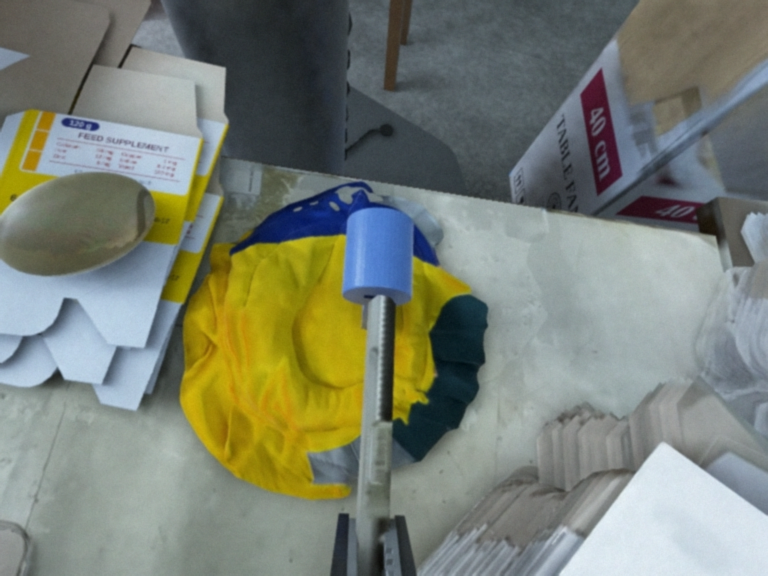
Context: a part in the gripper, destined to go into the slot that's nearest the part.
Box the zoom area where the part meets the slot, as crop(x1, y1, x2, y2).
crop(310, 230, 450, 370)
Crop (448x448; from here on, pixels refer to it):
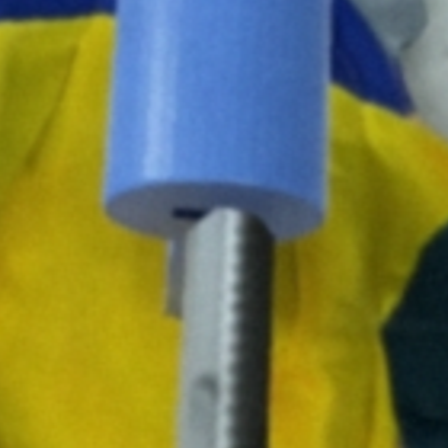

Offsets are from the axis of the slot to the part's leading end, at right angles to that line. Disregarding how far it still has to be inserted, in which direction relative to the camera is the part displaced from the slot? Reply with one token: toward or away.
toward

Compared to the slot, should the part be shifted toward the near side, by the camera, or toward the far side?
Toward the far side, 7.9 mm.

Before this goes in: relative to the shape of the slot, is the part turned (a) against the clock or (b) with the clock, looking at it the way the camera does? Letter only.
b

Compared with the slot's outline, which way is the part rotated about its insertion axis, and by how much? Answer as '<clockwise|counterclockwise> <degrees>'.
clockwise 15

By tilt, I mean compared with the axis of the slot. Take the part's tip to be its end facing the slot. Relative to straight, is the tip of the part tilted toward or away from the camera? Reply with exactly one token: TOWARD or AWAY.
AWAY

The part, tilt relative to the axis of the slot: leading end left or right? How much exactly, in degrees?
0°

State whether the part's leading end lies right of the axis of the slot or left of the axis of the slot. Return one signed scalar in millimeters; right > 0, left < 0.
2.3

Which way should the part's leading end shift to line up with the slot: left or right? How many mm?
left, 2.3 mm

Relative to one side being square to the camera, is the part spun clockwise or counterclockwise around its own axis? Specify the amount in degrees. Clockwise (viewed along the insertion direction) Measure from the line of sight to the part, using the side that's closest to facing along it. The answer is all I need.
clockwise, 20°
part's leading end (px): x=232, y=215
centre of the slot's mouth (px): x=214, y=216
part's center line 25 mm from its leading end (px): x=223, y=409
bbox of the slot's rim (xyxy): [171, 208, 257, 223]
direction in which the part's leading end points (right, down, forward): [0.04, -0.92, 0.40]
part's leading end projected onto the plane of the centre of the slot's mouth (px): x=232, y=199
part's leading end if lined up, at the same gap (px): x=213, y=232
